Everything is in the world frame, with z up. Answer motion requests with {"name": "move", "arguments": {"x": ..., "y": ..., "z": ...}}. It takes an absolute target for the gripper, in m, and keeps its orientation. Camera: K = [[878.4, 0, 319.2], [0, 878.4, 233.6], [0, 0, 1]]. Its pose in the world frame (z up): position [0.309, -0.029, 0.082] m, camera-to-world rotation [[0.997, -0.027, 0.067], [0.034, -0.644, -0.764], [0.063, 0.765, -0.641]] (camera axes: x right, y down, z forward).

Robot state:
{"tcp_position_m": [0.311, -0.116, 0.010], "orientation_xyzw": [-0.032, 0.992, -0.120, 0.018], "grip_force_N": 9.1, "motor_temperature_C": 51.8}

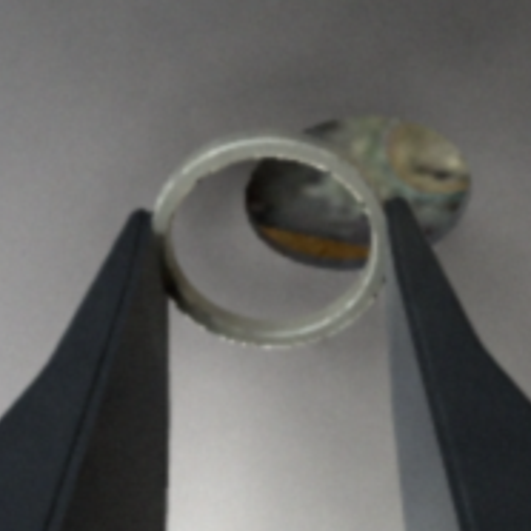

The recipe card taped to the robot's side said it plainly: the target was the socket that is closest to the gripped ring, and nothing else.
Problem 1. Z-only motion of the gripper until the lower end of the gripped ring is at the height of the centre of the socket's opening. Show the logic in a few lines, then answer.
Now at [0.311, -0.116, 0.010]
Move by [0.000, 0.000, -0.007]
x: 0.311 + 0.000 = 0.311
y: -0.116 + 0.000 = -0.116
z: 0.010 - 0.007 = 0.003
=> {"name": "move", "arguments": {"x": 0.311, "y": -0.116, "z": 0.003}}

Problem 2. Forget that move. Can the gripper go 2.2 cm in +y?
{"name": "move", "arguments": {"x": 0.311, "y": -0.094, "z": 0.010}}
